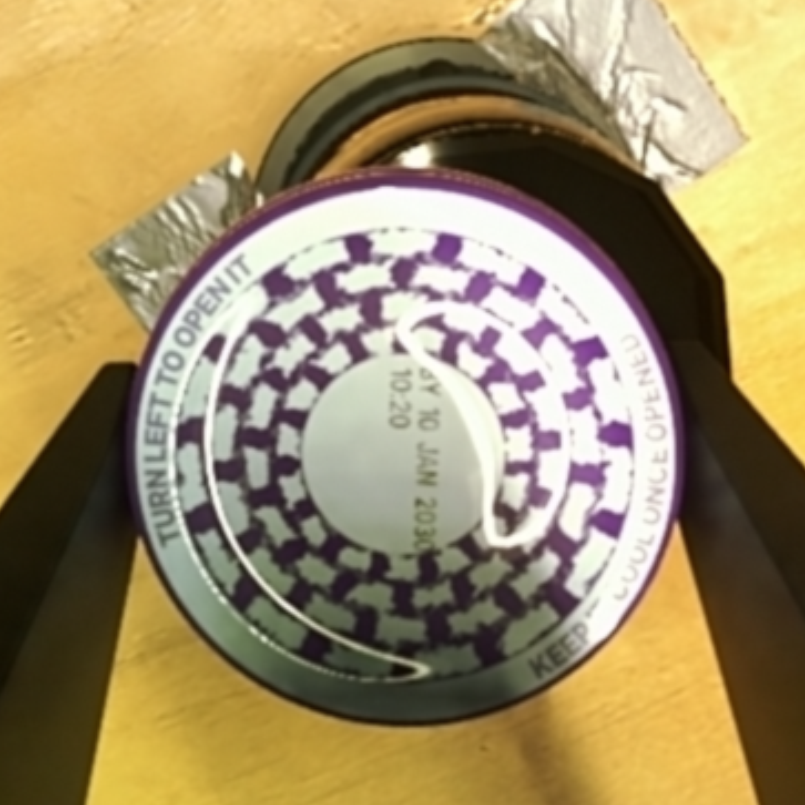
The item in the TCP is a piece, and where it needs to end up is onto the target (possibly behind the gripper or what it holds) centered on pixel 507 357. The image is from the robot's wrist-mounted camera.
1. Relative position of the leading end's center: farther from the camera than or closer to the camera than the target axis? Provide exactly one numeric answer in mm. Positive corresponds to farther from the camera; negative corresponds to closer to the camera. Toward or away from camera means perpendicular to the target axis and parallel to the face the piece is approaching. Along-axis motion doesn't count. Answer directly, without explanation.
3.8
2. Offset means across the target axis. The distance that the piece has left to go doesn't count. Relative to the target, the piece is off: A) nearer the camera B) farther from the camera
B
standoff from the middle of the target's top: 8.4 mm
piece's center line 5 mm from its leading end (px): (402, 449)
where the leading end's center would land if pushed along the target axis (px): (400, 415)
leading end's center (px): (402, 436)
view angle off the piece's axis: 18°
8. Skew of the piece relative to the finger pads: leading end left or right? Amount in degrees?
0°
